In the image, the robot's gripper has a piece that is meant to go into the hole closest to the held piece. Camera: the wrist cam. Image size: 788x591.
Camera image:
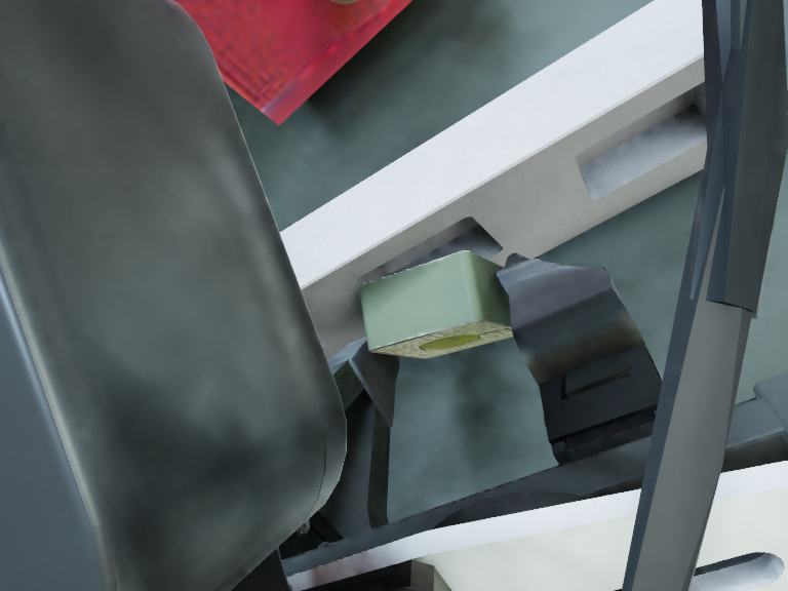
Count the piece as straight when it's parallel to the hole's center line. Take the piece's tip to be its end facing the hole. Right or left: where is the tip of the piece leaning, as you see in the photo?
right
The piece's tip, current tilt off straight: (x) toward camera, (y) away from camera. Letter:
x
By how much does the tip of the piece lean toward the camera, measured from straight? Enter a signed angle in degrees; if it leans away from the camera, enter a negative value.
3°
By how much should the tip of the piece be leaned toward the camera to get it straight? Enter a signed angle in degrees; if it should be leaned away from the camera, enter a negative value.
-3°
